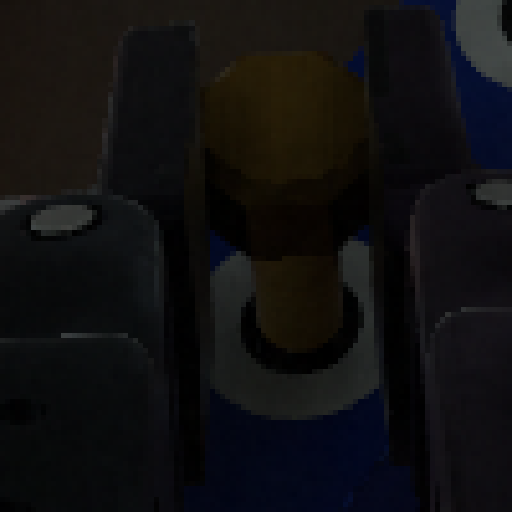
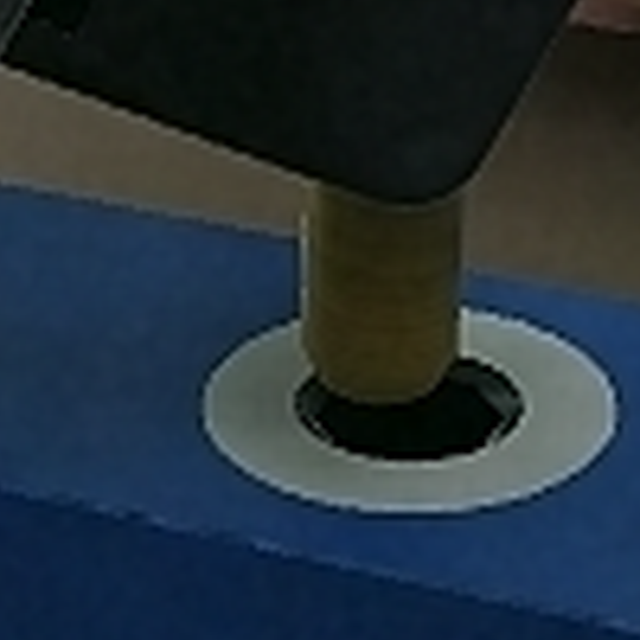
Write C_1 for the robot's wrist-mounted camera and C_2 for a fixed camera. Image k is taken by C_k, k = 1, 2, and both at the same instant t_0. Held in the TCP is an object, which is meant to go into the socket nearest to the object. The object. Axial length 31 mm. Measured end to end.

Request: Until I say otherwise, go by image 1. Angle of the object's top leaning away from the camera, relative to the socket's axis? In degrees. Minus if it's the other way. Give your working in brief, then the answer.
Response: If it were straight, the object would be seen about 33° from end-on
It's seen about 34° from end-on
Its top leans 34 - 33 = 1° farther from the camera, so its lower end points closer to the camera
Answer: +1
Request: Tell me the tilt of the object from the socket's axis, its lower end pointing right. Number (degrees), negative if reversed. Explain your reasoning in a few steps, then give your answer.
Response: Lower end at x=300, y=325
30 mm back along its center line: x=284, y=121
If it were straight, that would be at x=255, y=128
The difference has a component of 29.8 px right
At about 12.36 px/mm, that's 29.8 / 12.36 = 2.4 mm
Its top leans asin(2.4 / 30) = 5° that way, so its lower end points left
Answer: -5
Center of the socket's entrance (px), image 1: x=300, y=321
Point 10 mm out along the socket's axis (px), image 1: x=286, y=262
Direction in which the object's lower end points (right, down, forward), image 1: [0.02, 0.60, 0.80]
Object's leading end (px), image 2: x=377, y=373
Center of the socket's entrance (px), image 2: x=409, y=403
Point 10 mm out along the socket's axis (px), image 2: x=409, y=221
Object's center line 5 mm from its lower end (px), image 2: x=381, y=286
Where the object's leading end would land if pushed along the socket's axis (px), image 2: x=378, y=410
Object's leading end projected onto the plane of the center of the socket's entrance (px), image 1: x=303, y=337
